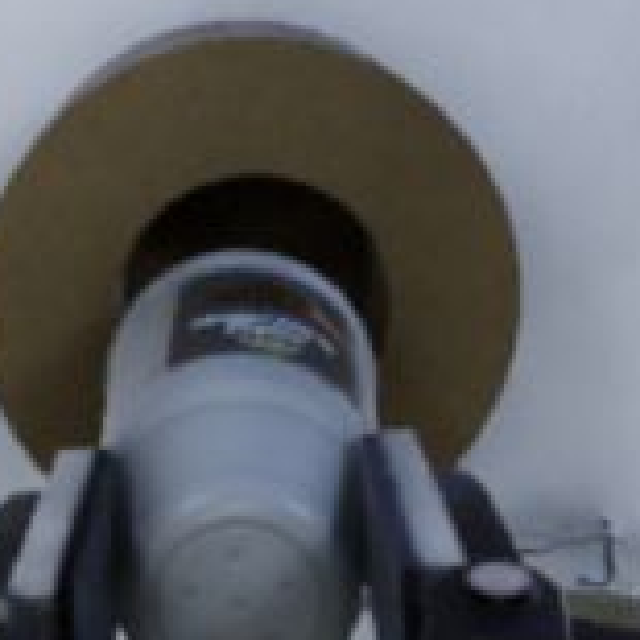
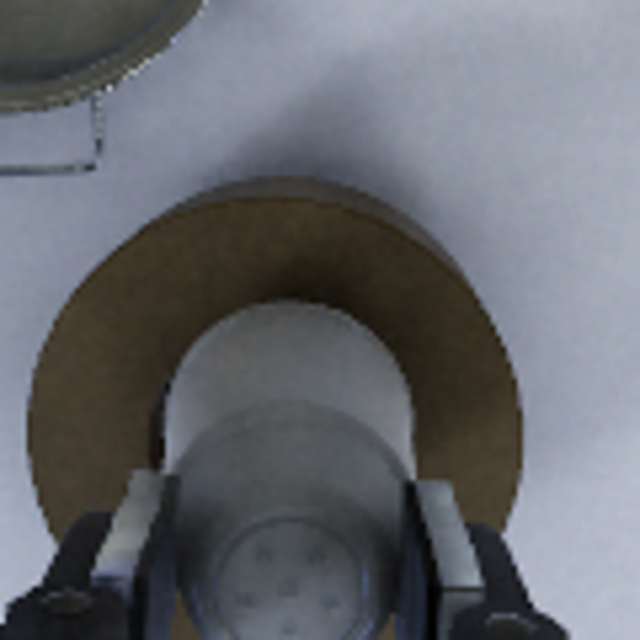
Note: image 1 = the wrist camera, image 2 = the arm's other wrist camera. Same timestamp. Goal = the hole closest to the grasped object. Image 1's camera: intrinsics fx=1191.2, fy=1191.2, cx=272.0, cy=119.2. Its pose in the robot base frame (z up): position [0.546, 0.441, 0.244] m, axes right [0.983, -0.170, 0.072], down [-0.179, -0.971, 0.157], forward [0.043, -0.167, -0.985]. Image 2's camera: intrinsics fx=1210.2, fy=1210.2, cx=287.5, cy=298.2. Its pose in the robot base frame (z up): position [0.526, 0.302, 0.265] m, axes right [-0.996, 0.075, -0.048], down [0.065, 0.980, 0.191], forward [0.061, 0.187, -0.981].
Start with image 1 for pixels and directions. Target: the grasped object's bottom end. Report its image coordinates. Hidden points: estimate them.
(241,376)

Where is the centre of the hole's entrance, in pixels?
(254,309)

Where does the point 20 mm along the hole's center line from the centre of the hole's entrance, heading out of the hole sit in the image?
(261,348)

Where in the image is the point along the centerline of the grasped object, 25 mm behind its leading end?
(240,434)

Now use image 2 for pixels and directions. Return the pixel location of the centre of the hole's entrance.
(272,445)

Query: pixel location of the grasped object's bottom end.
(288,418)

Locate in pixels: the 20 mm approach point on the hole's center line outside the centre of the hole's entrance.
(265,480)

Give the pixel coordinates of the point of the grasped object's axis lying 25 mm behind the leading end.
(289,466)

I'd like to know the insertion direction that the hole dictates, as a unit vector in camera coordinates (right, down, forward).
[0.05, -0.19, 0.98]

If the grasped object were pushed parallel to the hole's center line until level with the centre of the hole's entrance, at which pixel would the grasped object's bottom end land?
(290,404)

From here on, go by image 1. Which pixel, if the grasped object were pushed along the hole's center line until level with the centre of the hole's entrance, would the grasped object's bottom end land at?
(238,356)

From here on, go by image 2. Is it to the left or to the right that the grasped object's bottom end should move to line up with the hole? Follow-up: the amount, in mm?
Left, 2.0 mm

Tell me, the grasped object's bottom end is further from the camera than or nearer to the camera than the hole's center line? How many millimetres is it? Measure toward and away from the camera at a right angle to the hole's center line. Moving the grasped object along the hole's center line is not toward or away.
Nearer, 8.8 mm

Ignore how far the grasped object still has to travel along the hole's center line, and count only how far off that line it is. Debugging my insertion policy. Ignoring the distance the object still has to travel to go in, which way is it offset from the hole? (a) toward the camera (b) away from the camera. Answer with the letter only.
a
